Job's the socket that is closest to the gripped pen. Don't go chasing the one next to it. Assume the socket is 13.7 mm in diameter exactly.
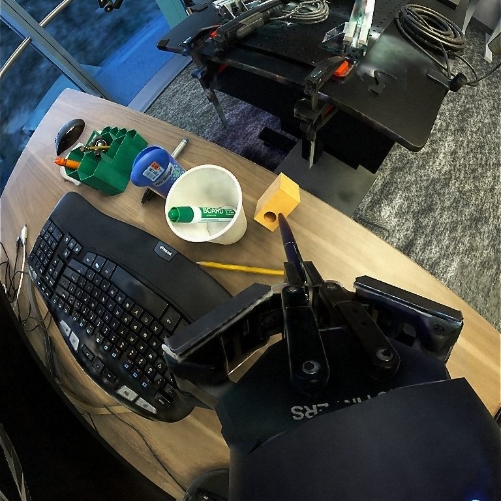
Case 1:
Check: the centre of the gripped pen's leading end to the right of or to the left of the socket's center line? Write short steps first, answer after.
Leading end at (280,215), socket at (269,217)
Gap along the axis ≈ 8.1 mm
Pushed straight in, it lands at (280,211)
Its miss has a component of 10.2 px right
Scale that way ≈ 0.93 px/mm
Offset = 10.2 / 0.93 = 11.0 mm
Answer: Right
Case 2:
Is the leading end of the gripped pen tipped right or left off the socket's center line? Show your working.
Leading end at (280,215)
50 mm back along its center line: (287,236)
If it were straight, that would be at (278,242)
The difference has a component of 7.8 px right
At about 1.15 px/mm, that's 7.8 / 1.15 = 6.8 mm
Its back end leans asin(6.8 / 50) = 8° that way, so its leading end points left
Answer: Left
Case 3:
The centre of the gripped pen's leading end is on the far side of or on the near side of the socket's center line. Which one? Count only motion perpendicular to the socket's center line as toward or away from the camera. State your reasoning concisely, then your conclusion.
Leading end at (280,215), socket at (269,217)
Gap along the axis ≈ 8.1 mm
Pushed straight in, it lands at (280,211)
Its miss has a component of 6.6 px to the near side
Scale that way ≈ 0.82 px/mm
Offset = 6.6 / 0.82 = 8.0 mm
Answer: Near side
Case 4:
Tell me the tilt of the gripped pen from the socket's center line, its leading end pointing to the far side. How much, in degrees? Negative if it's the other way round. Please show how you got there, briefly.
Leading end at (280,215)
50 mm back along its center line: (287,236)
If it were straight, that would be at (278,242)
The difference has a component of 6.4 px to the near side
At about 0.96 px/mm, that's 6.4 / 0.96 = 6.7 mm
Its back end leans asin(6.7 / 50) = 8° that way, so its leading end points to the far side
Answer: 8
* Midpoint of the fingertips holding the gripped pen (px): (297,274)
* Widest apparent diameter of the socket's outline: 13 px
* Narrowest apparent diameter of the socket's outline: 11 px
